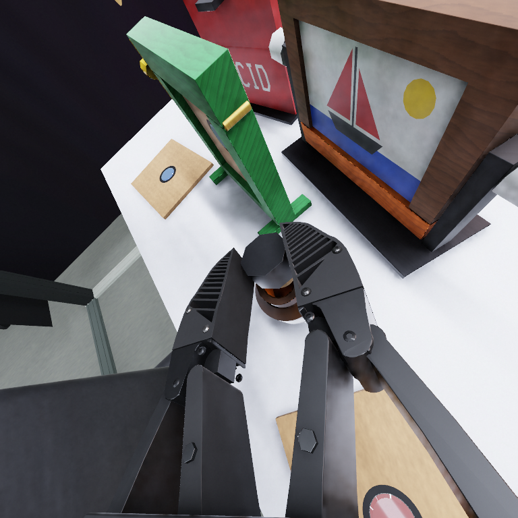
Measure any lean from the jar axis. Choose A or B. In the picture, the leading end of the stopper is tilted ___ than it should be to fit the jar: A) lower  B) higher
A
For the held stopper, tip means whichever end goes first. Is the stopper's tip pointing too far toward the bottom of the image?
Yes
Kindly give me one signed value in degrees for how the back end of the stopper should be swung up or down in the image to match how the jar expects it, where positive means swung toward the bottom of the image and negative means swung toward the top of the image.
+12°
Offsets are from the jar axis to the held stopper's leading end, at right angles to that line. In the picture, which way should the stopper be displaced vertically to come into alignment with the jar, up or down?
Down
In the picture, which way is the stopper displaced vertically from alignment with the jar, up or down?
Up
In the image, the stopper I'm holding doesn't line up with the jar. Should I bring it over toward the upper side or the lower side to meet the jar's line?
lower
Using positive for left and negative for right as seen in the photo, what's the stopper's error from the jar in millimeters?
-4.6 mm
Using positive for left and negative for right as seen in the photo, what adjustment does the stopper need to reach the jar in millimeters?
+4.6 mm
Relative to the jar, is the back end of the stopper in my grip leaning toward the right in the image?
No
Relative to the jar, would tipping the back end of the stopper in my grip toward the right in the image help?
Yes
